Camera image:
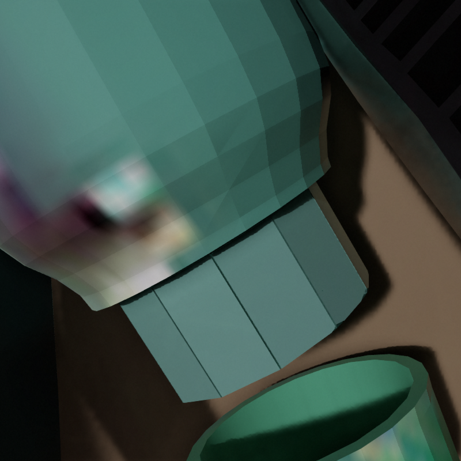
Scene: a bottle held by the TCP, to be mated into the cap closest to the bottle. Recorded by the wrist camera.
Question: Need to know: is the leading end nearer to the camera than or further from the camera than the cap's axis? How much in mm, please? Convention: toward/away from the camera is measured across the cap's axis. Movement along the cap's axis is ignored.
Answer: 2.8 mm nearer
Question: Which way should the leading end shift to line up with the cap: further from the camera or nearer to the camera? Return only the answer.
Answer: further
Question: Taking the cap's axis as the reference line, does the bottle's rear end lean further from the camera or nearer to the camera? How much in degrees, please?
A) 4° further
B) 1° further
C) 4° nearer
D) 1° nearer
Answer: C
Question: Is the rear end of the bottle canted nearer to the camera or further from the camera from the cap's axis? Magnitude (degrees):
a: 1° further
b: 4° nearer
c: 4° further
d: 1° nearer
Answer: b
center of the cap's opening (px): [304, 411]
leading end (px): [271, 330]
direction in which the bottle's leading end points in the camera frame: [0.51, 0.85, 0.12]
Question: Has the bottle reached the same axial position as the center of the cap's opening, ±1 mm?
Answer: no
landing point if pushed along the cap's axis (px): [307, 417]
